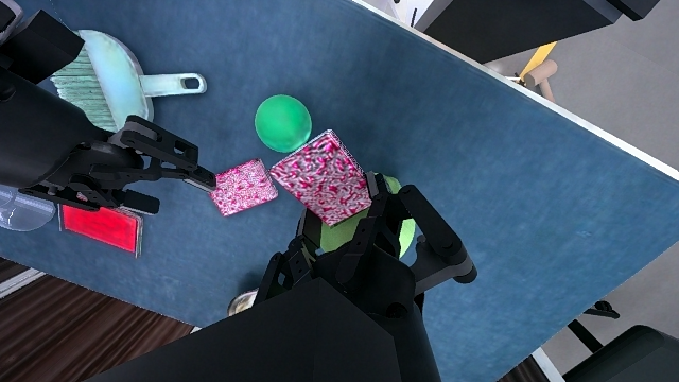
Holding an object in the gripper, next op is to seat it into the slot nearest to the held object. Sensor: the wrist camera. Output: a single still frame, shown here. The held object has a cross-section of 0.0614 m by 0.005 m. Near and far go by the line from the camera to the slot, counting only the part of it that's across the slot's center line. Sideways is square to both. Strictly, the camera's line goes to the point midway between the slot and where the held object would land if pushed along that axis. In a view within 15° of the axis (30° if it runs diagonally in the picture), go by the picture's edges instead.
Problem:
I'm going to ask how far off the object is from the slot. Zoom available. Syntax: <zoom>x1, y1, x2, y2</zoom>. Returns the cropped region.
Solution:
<zoom>260, 120, 400, 260</zoom>
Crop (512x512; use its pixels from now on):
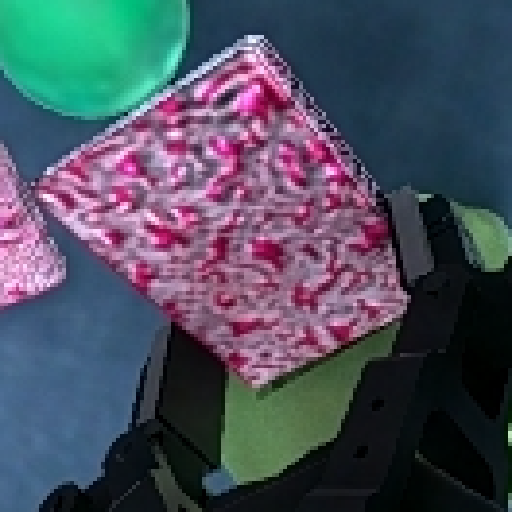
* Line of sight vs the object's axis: 45 deg
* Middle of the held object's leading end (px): (350, 338)
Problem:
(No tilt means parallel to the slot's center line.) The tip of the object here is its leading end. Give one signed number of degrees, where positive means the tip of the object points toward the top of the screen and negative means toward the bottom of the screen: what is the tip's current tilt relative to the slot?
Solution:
-3
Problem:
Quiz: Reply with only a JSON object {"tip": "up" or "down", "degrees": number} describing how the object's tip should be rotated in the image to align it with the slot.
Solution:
{"tip": "up", "degrees": 3}
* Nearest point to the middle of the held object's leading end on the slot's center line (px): (343, 334)
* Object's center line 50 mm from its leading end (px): (244, 227)
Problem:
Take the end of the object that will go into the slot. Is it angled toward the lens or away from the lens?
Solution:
Toward the lens
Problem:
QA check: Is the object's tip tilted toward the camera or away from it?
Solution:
The tip is tilted 4° toward the camera.
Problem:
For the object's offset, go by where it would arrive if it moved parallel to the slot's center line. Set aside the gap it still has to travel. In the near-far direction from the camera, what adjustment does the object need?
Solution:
Move it farther from the camera.
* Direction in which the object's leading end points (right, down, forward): [0.54, 0.57, 0.61]
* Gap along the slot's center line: 2.5 mm
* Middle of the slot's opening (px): (347, 338)
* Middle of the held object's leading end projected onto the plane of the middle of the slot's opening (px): (354, 342)
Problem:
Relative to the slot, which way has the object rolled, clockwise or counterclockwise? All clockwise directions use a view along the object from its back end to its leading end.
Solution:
Clockwise
